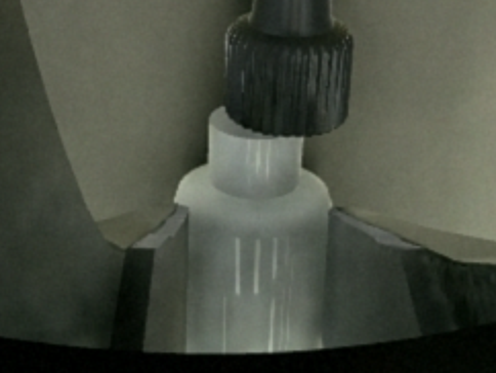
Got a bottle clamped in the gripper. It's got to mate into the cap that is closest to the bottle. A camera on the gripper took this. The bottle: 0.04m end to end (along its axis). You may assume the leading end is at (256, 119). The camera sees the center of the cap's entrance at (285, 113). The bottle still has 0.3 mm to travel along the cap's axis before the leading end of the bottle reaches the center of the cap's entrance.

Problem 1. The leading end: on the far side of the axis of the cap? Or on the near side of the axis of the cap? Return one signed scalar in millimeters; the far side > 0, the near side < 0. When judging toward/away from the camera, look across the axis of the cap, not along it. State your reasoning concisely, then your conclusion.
Leading end at (256, 119), cap at (285, 113)
Gap along the axis ≈ 0.3 mm
Pushed straight in, it lands at (256, 117)
Its miss has a component of 6.2 px to the near side
Scale that way ≈ 3.36 px/mm
Offset = 6.2 / 3.36 = 1.8 mm
Final answer: -1.8
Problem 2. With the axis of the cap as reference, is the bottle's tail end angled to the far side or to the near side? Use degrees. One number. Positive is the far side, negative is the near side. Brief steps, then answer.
Leading end at (256, 119)
30 mm back along its center line: (248, 315)
If it were straight, that would be at (247, 311)
The difference has a component of 4.2 px to the near side
At about 4.31 px/mm, that's 4.2 / 4.31 = 1.0 mm
Its tail end leans asin(1.0 / 30) = 2° that way, so its leading end points to the far side
Final answer: -2
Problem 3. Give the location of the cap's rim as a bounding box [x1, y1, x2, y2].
[235, 92, 336, 135]
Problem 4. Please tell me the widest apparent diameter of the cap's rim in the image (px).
101 px
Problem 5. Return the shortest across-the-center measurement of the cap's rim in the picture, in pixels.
42 px
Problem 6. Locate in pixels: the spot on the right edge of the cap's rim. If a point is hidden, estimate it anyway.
(336, 115)
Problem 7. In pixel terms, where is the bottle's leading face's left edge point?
(209, 117)
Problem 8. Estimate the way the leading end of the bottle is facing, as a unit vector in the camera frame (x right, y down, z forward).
[0.04, -0.88, -0.47]
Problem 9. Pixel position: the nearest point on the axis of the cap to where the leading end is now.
(285, 115)
